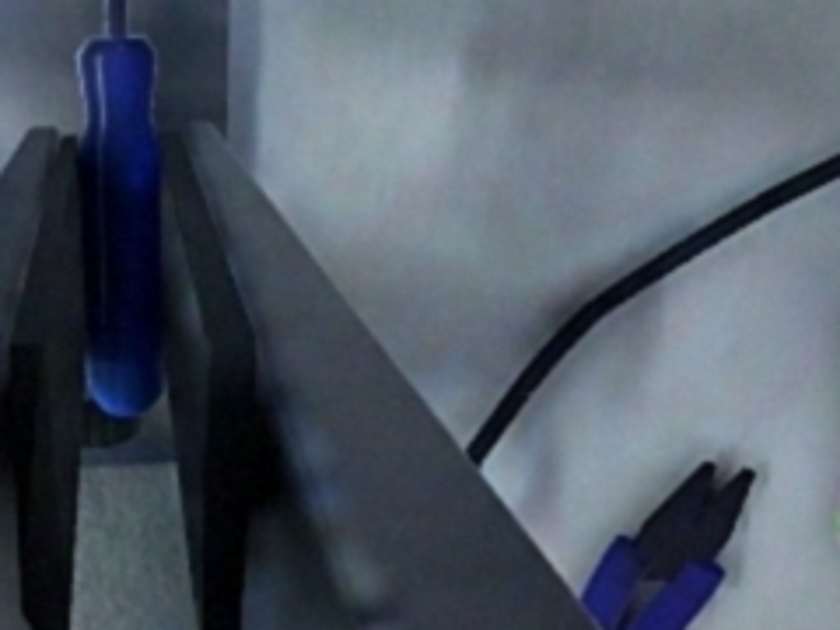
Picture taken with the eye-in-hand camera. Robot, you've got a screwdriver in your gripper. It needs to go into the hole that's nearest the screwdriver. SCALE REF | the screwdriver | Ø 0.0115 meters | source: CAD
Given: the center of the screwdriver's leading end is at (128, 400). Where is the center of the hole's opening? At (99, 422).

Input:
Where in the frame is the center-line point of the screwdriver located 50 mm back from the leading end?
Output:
(117, 38)
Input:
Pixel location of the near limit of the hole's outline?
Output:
(99, 448)
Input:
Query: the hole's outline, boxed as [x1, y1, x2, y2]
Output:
[55, 399, 142, 447]
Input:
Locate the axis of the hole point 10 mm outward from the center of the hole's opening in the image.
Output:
(96, 361)
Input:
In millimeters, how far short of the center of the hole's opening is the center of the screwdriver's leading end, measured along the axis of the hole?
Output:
4 mm
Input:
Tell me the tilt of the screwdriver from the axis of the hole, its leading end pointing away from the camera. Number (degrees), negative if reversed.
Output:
1
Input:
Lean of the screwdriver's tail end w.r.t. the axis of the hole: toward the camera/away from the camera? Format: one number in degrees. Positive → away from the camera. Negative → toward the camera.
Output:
-1
